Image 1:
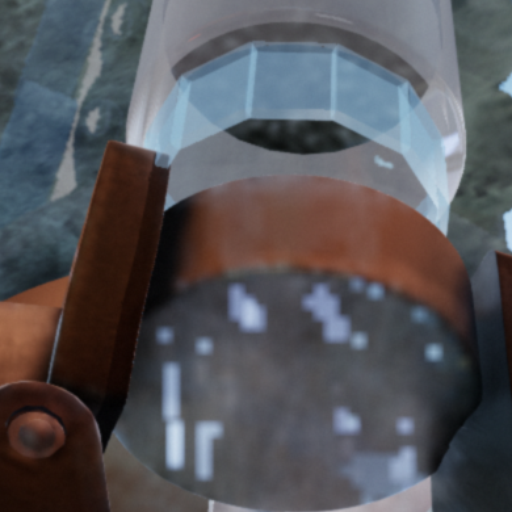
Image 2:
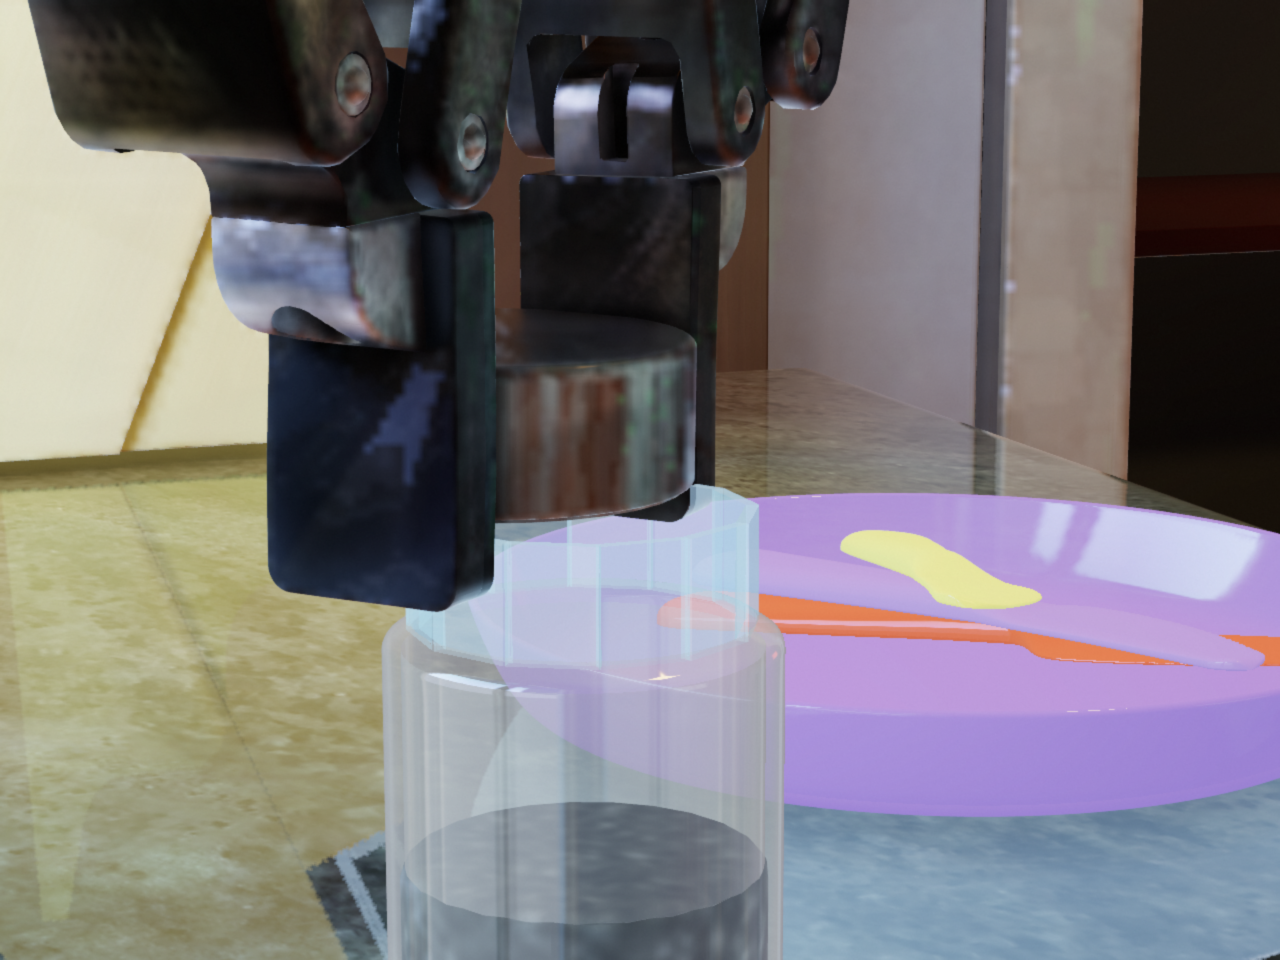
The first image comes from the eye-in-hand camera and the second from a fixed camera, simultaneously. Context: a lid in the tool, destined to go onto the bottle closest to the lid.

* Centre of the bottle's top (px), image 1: [292, 233]
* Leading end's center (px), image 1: [296, 308]
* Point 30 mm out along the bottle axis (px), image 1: [282, 441]
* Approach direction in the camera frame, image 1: [-0.01, -0.73, 0.69]
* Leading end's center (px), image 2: [489, 481]
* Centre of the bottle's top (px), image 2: [582, 508]
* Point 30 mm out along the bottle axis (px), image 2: [581, 220]
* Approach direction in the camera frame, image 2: [0.00, 0.98, 0.19]
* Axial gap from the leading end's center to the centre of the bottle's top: 2.7 mm
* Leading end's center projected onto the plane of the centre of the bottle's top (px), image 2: [489, 506]
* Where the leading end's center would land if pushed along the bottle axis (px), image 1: [296, 292]
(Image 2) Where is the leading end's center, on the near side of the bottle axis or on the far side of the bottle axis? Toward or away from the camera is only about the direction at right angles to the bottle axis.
Far side
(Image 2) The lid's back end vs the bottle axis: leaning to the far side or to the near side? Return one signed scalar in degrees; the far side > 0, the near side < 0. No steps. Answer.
0
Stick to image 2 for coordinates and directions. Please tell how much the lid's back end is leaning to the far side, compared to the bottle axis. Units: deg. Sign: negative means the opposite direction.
0
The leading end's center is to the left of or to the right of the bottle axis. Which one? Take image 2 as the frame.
Left
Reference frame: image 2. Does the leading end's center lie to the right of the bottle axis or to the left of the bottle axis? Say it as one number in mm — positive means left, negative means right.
9.7
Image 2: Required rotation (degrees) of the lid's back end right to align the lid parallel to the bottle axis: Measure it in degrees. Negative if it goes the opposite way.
-1
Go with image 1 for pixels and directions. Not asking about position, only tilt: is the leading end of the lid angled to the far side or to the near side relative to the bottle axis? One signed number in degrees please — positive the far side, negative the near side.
1
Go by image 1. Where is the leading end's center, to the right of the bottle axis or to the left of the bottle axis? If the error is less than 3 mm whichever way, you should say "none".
none
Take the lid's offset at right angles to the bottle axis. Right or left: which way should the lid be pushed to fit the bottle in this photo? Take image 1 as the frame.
It should be pushed to the left.
